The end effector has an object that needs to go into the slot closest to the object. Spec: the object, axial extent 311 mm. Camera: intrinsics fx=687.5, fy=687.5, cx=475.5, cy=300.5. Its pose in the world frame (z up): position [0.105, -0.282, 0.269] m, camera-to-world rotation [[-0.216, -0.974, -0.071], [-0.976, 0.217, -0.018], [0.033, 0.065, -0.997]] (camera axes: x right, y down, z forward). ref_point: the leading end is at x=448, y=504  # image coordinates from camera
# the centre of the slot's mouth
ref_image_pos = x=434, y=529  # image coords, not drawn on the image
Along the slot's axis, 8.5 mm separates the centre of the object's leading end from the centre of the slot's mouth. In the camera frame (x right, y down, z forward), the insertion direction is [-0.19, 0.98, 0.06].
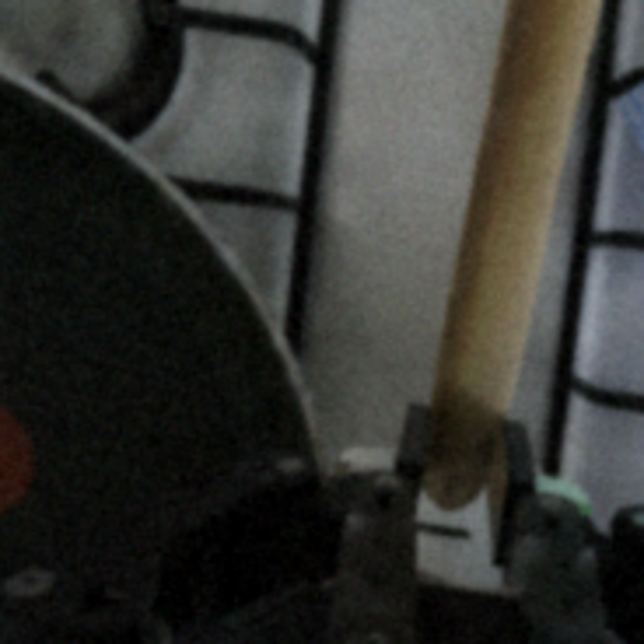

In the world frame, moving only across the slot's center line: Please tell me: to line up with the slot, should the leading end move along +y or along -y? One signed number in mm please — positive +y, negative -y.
2.2
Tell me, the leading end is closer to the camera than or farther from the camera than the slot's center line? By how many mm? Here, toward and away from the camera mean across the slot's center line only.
Hard to tell from this view: somewhere between 6.0 mm closer and 5.0 mm farther. I'd look again from closer, or from another side.
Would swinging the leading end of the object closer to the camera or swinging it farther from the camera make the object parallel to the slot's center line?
Closer
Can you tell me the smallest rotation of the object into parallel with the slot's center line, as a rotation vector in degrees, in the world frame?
[8, 19, -1]
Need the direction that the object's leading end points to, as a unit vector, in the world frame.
[-0.86, 0.35, -0.36]
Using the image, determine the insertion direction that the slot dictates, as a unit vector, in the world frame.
[-0.92, 0.39, 0.00]
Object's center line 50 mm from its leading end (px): x=478, y=349
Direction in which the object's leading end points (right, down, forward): [-0.17, 0.90, 0.41]
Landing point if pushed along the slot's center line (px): x=442, y=533
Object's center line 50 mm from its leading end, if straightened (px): x=481, y=329
